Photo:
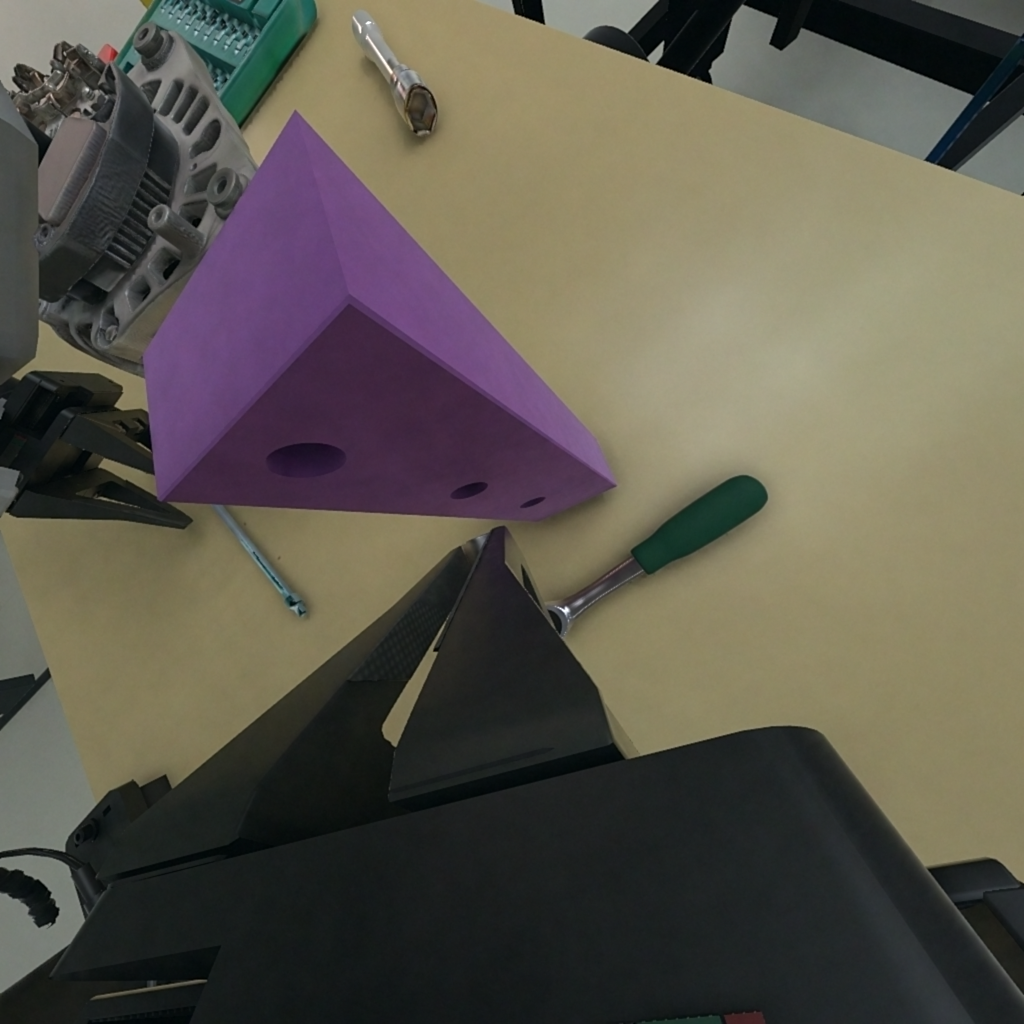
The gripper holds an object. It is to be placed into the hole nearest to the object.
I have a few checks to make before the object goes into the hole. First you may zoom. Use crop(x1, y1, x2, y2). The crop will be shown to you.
crop(410, 480, 520, 590)
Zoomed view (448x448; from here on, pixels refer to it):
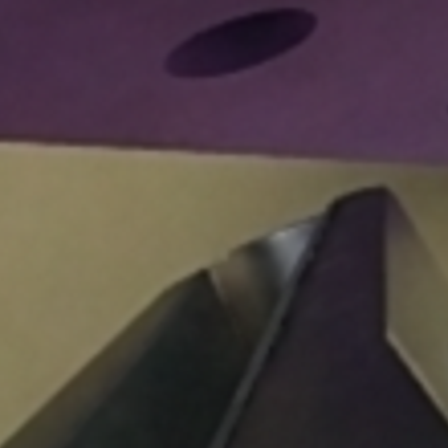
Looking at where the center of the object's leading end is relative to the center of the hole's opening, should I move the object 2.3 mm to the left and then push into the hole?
Not yet. That move goes the wrong way. Tilt the object's back end 3° to the left and 8° toward the viewer, pivoting on its leading end. Shift the object 2.3 mm to the right. Then push it straight in.
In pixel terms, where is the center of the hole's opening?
[241, 44]
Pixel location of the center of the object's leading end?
[275, 233]
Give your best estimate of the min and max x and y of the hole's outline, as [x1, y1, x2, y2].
[162, 8, 317, 78]
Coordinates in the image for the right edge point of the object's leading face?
[344, 205]
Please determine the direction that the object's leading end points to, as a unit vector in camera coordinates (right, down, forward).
[-0.38, -0.92, 0.07]
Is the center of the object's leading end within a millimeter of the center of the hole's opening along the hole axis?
No
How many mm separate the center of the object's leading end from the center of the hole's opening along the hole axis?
15.9 mm
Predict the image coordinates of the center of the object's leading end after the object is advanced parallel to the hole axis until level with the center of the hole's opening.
[214, 52]
